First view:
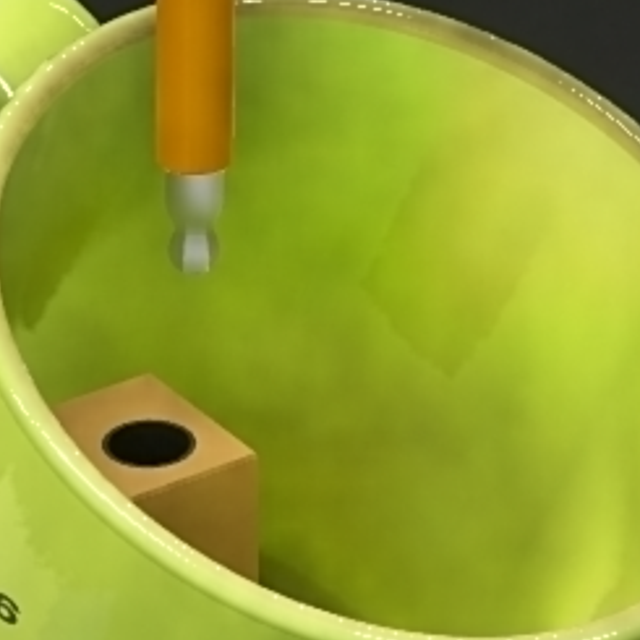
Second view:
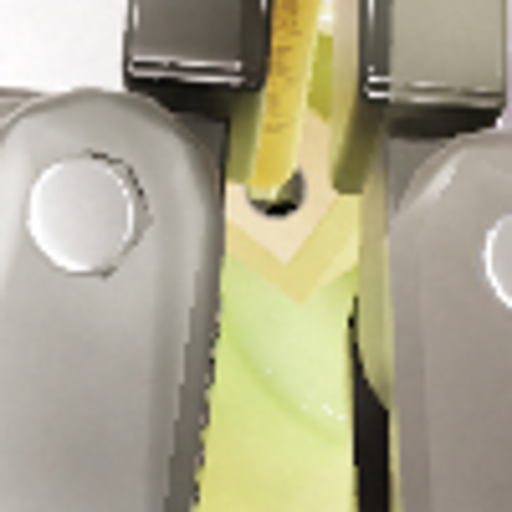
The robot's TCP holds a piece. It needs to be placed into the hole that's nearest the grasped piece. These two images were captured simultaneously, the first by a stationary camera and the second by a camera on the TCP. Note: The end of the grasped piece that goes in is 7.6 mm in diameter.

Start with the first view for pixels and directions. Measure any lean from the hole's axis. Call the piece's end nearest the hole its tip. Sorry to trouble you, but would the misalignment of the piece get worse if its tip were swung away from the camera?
No
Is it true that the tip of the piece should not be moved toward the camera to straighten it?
Yes
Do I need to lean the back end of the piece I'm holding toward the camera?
Yes.
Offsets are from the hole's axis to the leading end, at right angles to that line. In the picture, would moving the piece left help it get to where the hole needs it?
Yes
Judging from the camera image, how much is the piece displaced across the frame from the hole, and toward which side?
5 mm toward the right
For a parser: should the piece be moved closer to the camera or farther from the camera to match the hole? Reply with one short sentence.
It should be moved farther from the camera.
